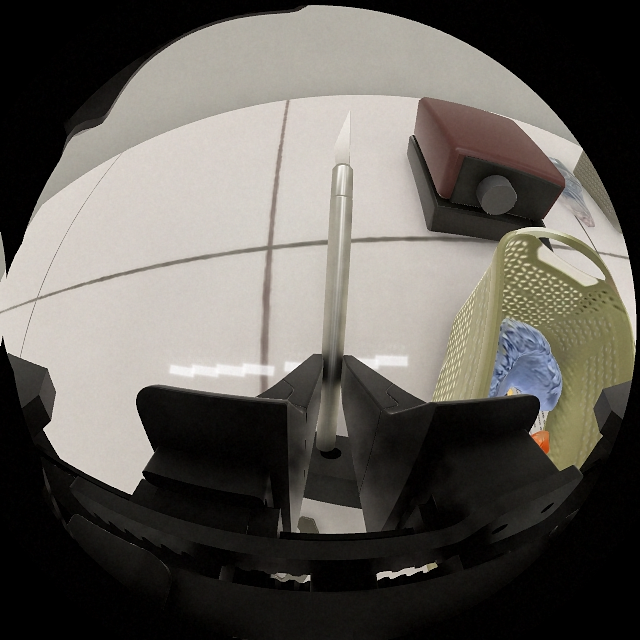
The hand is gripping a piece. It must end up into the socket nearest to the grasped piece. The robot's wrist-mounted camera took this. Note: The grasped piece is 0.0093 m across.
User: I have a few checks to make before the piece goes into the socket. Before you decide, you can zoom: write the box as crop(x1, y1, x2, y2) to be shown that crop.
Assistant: crop(270, 380, 370, 480)
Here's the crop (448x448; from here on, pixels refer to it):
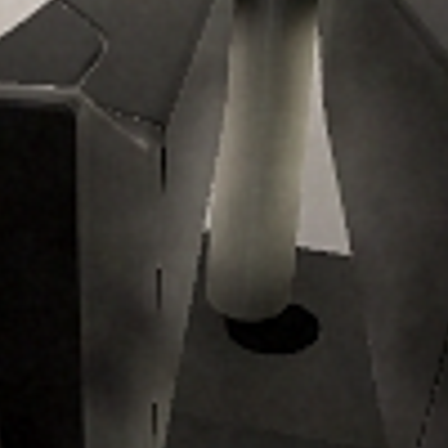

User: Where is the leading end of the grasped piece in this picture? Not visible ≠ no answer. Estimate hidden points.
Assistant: [247, 300]

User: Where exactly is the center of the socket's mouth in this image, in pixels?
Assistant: [272, 326]

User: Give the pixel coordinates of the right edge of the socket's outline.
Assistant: [321, 329]

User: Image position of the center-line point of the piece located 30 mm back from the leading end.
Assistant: [266, 64]

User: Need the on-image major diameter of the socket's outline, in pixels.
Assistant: 97 px

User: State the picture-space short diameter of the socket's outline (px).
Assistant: 56 px

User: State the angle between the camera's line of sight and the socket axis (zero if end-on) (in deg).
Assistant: 53 deg

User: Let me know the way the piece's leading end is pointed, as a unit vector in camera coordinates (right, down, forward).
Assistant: [-0.05, 0.98, 0.16]

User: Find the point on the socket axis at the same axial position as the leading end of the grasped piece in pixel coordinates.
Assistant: [273, 316]

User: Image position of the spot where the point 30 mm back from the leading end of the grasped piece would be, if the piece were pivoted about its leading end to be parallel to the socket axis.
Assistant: [268, 62]

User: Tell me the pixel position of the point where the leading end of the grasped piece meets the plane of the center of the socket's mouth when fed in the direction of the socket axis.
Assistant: [246, 310]

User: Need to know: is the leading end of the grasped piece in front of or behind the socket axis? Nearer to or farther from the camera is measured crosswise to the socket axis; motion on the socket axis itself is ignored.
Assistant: Behind

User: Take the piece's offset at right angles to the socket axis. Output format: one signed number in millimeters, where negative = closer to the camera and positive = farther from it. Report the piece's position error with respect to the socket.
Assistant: 2.6

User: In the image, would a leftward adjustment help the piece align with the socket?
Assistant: No

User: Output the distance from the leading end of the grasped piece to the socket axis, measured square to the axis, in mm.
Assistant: 3.9 mm
